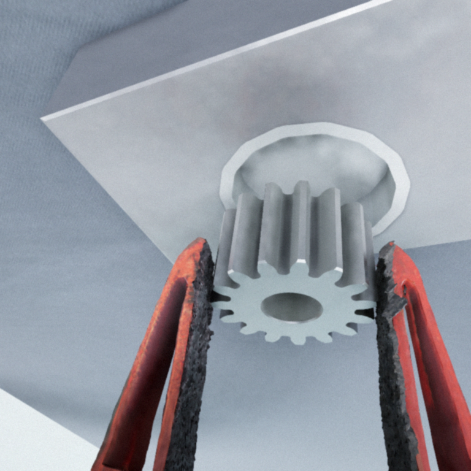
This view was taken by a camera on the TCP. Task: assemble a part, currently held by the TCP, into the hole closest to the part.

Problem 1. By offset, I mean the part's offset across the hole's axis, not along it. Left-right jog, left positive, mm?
-4.5 mm

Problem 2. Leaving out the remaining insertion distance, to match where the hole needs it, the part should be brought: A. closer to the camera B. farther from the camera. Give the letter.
A
